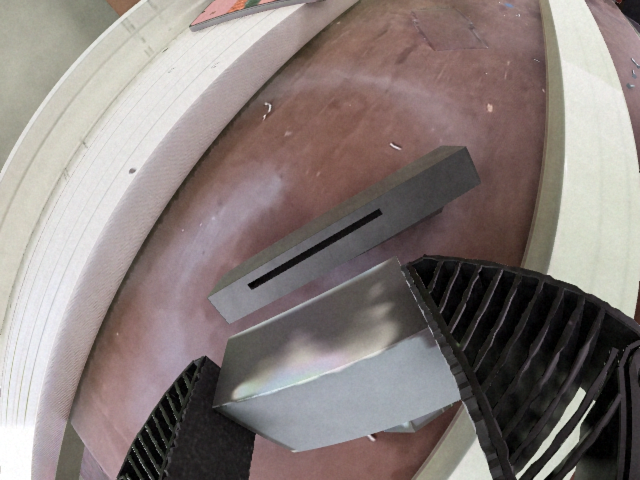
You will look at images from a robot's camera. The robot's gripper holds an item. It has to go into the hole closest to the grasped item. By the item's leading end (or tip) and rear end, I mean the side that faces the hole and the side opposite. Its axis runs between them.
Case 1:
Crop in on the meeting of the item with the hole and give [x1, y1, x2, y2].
[140, 120, 450, 430]
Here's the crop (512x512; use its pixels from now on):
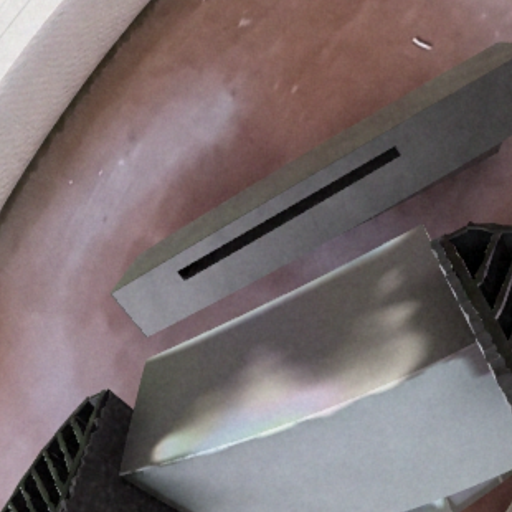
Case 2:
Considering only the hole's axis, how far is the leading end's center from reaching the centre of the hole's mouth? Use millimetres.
27.6 mm
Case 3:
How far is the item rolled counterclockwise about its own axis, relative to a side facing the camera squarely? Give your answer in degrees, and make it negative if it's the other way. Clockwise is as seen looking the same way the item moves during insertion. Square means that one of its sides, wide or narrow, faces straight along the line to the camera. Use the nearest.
+36
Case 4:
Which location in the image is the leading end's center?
x=270, y=305
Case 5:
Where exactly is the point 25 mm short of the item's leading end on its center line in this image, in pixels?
x=266, y=429
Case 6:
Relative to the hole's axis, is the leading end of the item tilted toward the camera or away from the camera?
toward
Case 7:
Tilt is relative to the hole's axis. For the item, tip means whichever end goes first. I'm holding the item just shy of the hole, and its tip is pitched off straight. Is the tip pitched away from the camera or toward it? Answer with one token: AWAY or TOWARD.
TOWARD
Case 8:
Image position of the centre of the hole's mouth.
x=283, y=218
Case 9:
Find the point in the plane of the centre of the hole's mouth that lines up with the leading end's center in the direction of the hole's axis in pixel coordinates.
x=279, y=239
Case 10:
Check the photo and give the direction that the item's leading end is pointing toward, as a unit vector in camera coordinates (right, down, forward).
[-0.02, -0.46, 0.89]
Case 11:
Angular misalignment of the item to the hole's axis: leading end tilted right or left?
left
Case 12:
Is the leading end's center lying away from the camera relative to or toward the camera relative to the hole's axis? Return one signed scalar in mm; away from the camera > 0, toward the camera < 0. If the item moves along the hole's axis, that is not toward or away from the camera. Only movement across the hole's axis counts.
+5.2
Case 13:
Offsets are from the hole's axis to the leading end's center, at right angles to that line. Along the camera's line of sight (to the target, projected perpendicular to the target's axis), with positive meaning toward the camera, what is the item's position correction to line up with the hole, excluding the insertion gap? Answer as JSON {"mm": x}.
{"mm": 5.2}
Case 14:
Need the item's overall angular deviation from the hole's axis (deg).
9°
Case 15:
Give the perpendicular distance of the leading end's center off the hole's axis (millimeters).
5.2 mm
